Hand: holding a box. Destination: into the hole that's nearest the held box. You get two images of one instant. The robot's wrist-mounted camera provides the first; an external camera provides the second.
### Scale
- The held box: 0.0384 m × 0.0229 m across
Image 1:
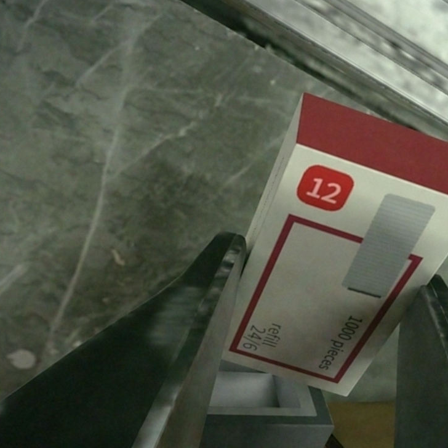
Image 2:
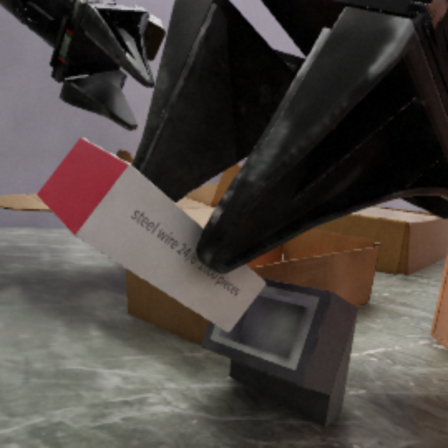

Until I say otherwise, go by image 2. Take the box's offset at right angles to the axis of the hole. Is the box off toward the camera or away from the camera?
away from the camera
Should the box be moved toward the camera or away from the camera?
toward the camera
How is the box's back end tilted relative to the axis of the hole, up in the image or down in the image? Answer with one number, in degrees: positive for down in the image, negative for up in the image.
-8
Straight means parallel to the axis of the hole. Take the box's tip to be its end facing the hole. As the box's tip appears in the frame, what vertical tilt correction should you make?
Tip tilted up
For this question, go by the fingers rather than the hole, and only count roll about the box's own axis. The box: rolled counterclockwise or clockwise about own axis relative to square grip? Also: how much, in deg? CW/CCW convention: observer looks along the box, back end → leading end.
counterclockwise, 1 degree
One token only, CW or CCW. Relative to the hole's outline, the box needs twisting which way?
CCW
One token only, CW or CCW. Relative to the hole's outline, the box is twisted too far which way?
CW
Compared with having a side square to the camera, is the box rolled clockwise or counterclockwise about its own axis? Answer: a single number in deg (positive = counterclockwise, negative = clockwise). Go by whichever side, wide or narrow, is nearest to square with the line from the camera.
-1
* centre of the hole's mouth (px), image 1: [231, 372]
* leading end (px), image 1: [282, 342]
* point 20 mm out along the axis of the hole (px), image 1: [249, 324]
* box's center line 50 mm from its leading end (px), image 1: [353, 209]
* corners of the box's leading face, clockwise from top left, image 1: [224, 292], [347, 330], [346, 397], [208, 355]
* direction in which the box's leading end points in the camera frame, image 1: [-0.30, 0.75, 0.59]
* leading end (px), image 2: [219, 286]
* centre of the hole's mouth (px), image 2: [260, 320]
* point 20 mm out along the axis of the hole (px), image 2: [229, 306]
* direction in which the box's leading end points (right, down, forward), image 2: [0.54, 0.42, 0.73]
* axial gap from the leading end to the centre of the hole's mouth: 21 mm
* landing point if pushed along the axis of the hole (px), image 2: [251, 301]
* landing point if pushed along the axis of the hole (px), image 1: [261, 391]
